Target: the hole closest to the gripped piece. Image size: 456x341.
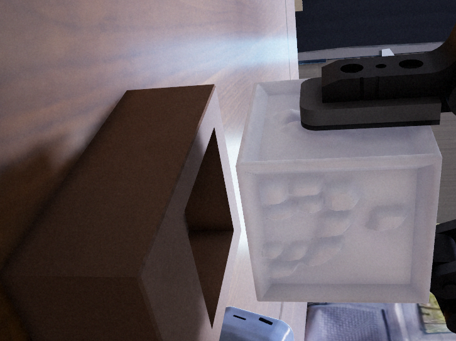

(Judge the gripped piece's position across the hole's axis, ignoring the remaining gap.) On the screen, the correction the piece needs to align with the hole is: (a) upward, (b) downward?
(b) downward
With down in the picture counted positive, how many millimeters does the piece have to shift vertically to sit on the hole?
13 mm
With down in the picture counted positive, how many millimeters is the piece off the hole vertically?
-13 mm
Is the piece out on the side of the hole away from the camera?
No
